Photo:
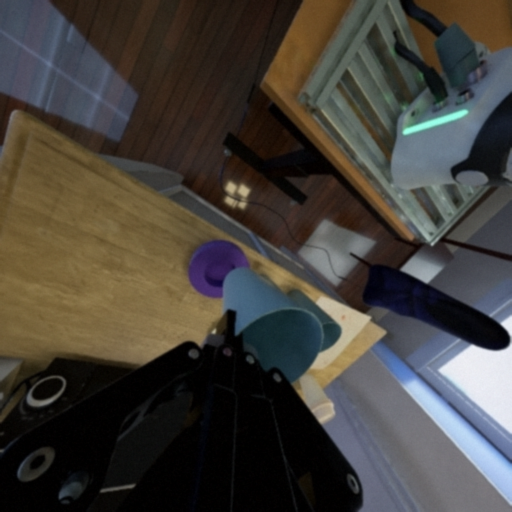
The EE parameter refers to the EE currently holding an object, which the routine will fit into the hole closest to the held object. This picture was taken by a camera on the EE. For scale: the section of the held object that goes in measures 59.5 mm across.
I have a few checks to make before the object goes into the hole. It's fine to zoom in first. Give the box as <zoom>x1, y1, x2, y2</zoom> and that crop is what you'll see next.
<zoom>140, 190, 390, 440</zoom>
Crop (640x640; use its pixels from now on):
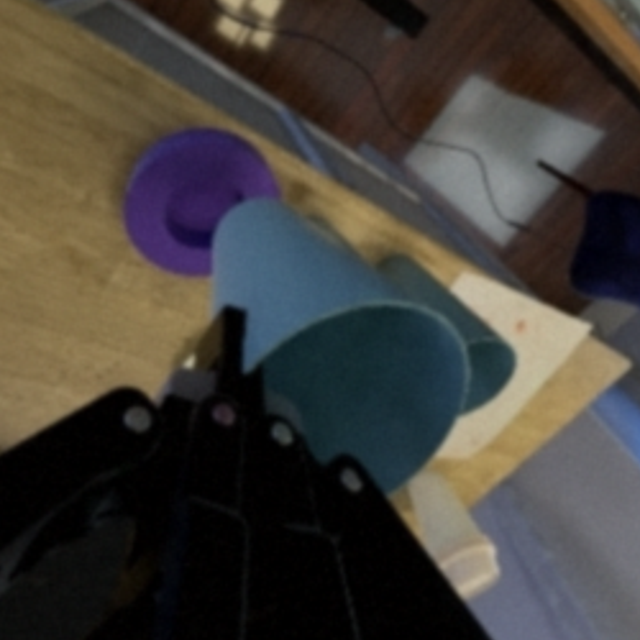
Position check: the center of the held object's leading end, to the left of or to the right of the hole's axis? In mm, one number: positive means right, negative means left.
30.4
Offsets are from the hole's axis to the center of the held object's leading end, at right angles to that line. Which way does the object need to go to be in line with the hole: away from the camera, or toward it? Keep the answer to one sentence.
It needs to go away from the camera.
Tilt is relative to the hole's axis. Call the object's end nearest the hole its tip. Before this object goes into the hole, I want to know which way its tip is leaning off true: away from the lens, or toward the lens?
Away from the lens
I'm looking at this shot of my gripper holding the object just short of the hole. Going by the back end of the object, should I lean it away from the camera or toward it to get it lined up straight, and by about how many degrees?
Away from the camera, 7.0°
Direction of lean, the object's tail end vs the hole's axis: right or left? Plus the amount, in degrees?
right, 5.0°
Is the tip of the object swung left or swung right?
It's swung left.
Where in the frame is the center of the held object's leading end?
(258, 238)
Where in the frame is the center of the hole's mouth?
(206, 215)
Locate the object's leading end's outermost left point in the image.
(214, 249)
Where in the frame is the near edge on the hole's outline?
(199, 179)
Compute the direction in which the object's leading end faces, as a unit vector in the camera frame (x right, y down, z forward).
[-0.31, -0.30, 0.90]
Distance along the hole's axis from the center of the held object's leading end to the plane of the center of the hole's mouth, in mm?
Can't tell exactly at this size: about 55 to 87 mm. A closer look would settle it.
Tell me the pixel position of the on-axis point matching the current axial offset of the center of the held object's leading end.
(212, 277)
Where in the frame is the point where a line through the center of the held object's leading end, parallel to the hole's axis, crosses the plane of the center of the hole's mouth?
(243, 183)
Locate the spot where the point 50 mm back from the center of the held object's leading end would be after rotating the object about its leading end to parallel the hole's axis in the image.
(274, 298)
